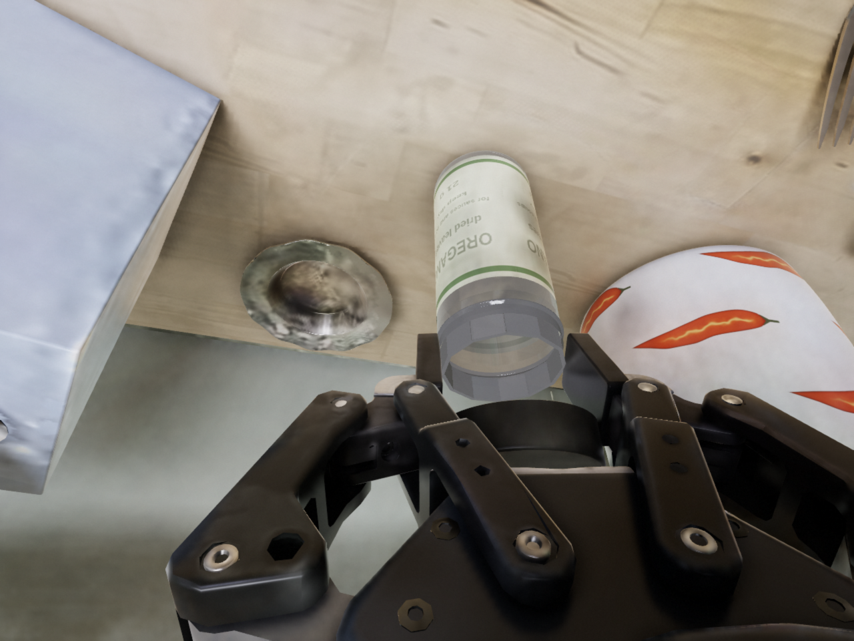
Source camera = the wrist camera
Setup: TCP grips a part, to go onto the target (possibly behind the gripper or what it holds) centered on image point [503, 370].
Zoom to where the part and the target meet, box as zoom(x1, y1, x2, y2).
zoom(390, 240, 630, 480)
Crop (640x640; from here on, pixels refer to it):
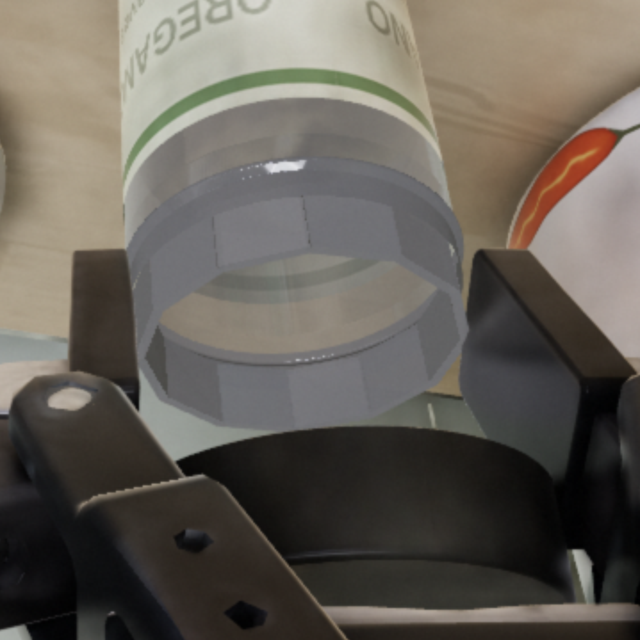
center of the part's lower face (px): (330, 512)
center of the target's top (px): (301, 349)
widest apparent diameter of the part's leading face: 438 px
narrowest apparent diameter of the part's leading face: 153 px
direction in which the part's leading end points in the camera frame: [-0.02, -0.84, 0.55]
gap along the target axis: 26.7 mm
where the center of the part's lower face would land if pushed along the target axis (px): (302, 324)
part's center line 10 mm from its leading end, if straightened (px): (342, 594)
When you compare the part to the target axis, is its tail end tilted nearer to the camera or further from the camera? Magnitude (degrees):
6 degrees further
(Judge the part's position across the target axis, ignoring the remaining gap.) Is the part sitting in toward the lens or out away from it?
in
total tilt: 6 degrees
